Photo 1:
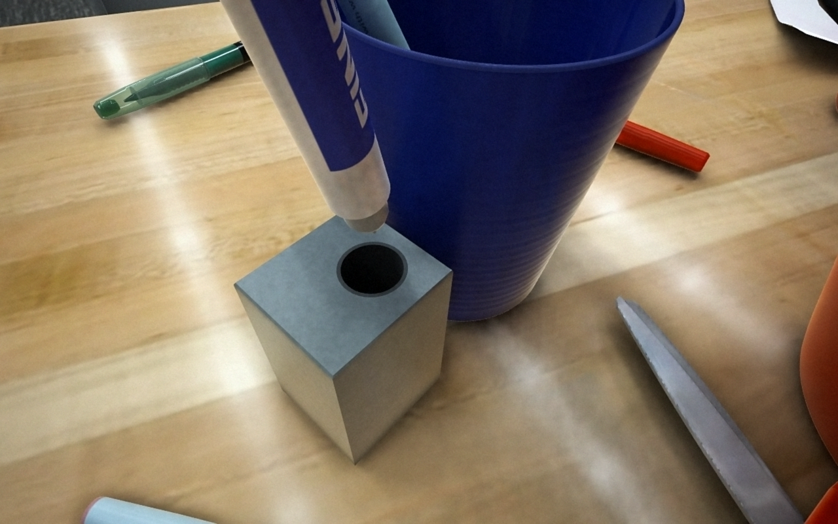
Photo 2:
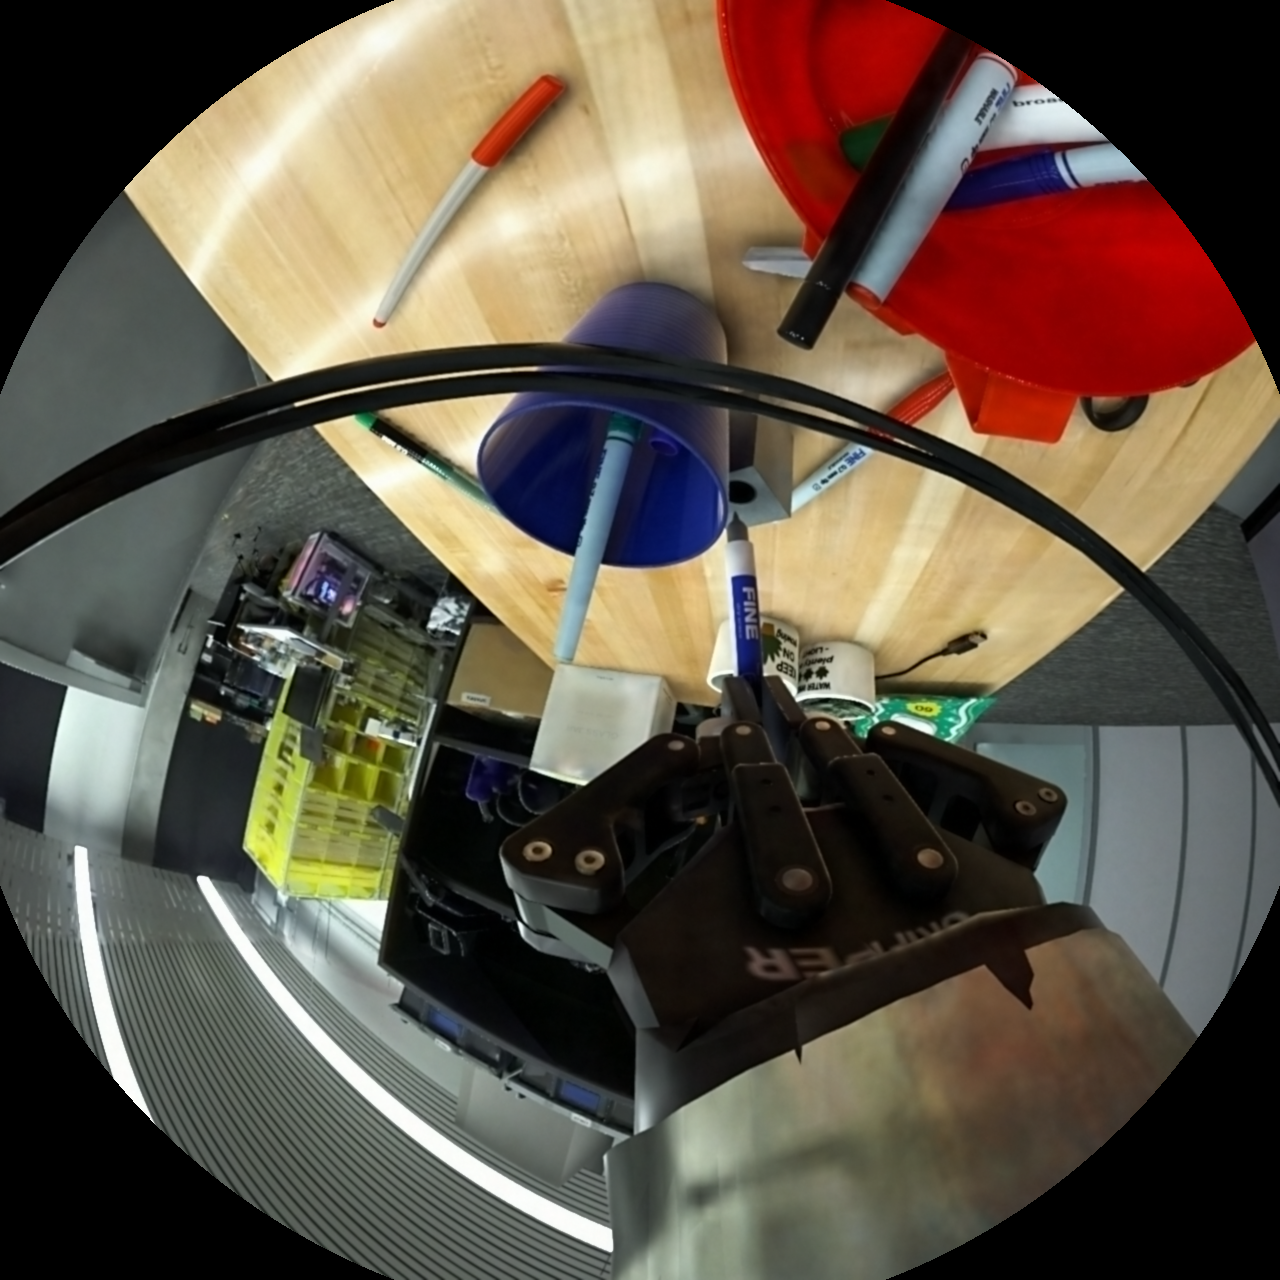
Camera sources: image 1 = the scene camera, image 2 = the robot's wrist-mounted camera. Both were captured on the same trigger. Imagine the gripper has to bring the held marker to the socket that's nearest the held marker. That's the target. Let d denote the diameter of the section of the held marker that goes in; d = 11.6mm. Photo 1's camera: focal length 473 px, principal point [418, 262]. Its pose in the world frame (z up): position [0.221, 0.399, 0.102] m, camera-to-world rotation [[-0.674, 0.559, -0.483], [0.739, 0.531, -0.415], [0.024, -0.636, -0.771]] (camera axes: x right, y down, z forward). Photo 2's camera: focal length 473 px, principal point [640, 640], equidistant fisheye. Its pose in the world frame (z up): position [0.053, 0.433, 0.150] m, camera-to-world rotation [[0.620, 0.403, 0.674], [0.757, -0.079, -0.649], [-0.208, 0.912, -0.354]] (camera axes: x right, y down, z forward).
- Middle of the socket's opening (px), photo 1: [372, 268]
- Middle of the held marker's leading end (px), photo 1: [374, 231]
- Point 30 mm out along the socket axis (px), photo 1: [363, 159]
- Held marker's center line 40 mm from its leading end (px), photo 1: [313, 81]
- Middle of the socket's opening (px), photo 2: [738, 492]
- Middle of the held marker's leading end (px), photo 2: [735, 511]
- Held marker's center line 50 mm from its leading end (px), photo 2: [745, 634]
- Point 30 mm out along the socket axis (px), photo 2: [730, 552]
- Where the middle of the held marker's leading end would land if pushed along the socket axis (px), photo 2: [737, 490]
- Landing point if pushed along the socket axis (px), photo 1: [376, 266]
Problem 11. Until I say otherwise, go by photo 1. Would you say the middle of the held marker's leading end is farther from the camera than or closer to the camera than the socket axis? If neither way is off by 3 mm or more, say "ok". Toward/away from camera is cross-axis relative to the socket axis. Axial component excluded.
ok
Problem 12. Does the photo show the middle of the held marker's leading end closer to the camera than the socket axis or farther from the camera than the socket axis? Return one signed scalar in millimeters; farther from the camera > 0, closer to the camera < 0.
+0.4
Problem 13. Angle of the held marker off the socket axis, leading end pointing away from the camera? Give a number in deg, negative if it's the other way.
+13
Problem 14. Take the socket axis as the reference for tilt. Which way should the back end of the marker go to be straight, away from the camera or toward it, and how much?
Away from the camera, 13 degrees.
